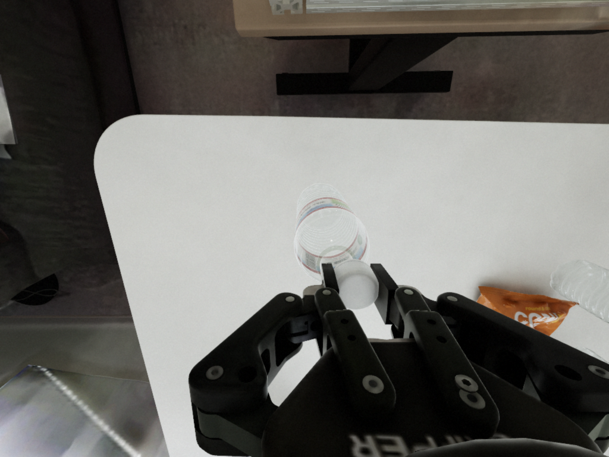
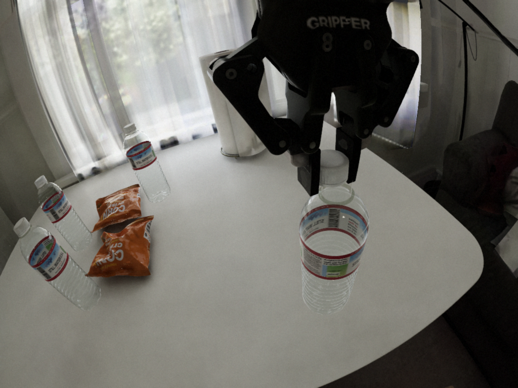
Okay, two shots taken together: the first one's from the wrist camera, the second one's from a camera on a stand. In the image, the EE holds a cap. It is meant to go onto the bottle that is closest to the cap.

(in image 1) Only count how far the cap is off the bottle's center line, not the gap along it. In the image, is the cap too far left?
No
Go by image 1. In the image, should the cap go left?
Yes
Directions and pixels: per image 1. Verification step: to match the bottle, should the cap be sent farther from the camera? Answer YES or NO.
NO
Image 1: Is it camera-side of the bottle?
No.
